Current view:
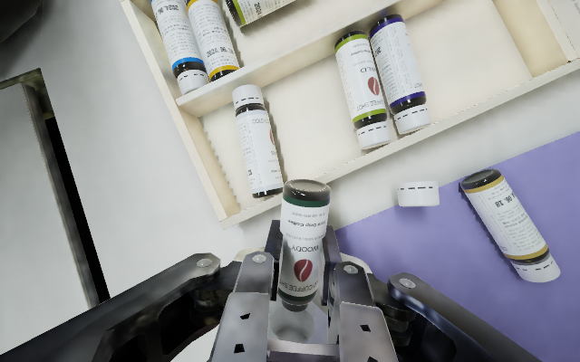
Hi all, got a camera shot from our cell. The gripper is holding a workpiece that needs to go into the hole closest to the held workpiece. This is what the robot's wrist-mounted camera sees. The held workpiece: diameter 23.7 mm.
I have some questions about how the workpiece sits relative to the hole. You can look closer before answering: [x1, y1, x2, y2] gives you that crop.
[170, 70, 450, 350]
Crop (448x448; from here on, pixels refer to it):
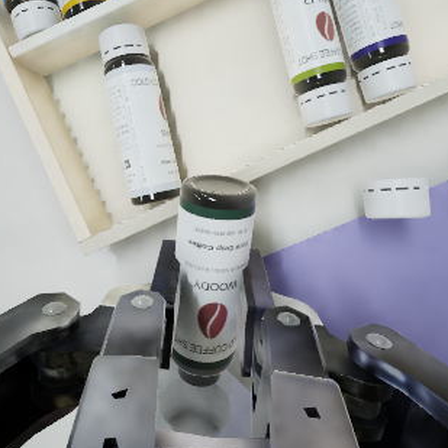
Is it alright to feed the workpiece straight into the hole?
No. Tilt the workpiece's tail end 2° to the far side, pivoting on its leading end. Move the workpiece 6.4 mm to the near side. Then slide it straight in.
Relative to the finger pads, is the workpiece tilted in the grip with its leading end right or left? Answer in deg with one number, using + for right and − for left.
-1
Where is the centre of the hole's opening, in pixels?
[195, 403]
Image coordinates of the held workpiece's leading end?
[199, 368]
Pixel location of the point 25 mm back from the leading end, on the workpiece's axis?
[205, 309]
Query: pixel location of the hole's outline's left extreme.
[160, 398]
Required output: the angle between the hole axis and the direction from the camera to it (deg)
44°
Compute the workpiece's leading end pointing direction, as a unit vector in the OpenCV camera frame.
[-0.08, 0.95, 0.29]
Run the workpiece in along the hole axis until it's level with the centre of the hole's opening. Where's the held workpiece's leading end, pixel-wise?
[196, 389]
